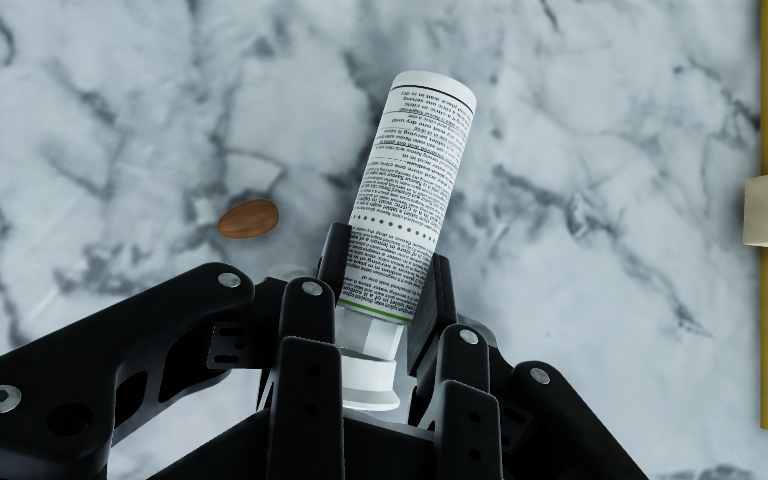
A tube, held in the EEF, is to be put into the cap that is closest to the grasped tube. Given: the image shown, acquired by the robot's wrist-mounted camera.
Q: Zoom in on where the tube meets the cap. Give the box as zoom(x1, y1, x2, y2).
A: zoom(170, 60, 560, 450)
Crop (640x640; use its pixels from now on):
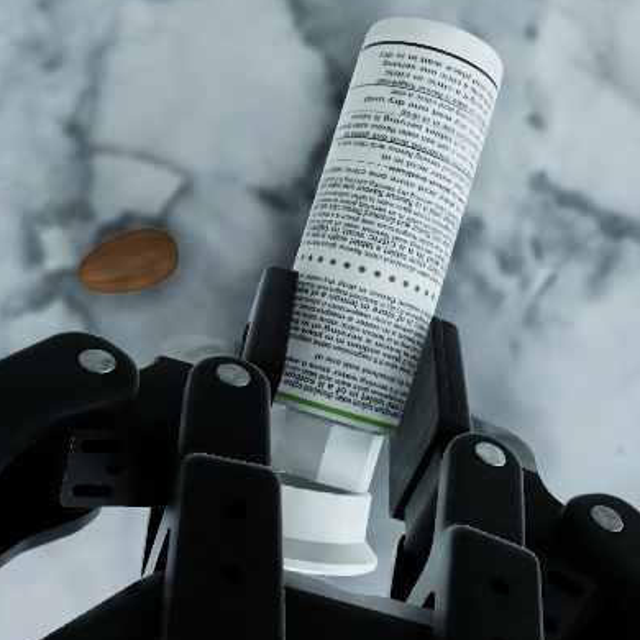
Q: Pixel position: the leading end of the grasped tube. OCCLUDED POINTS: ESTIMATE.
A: x=308, y=473
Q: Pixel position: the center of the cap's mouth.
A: x=297, y=480
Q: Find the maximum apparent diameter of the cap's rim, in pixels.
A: 131
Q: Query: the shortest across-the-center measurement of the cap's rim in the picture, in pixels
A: 13
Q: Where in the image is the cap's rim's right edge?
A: x=362, y=493
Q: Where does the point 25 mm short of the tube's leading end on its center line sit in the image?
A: x=346, y=348
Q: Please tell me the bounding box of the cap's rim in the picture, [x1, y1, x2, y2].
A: [233, 467, 361, 495]
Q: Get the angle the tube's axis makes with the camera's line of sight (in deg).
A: 84
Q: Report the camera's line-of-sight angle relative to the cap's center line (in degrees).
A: 85
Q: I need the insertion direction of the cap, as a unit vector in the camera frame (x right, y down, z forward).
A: [-0.19, 0.97, -0.12]
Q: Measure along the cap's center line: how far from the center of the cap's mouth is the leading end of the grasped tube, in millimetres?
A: 1.6 mm
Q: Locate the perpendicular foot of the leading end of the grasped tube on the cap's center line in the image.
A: x=299, y=472
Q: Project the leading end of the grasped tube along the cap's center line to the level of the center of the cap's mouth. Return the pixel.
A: x=306, y=482
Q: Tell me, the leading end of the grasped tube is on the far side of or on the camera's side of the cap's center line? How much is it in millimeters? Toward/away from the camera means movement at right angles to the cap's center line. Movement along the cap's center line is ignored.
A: Hard to tell from this view: somewhere between 9.0 mm to the camera's side and 5.0 mm to the far side. I'd look again from closer, or from another side.
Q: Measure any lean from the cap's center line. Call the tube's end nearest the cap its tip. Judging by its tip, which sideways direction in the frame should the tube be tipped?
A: Right
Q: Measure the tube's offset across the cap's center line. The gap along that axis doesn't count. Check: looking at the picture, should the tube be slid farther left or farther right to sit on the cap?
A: Farther left
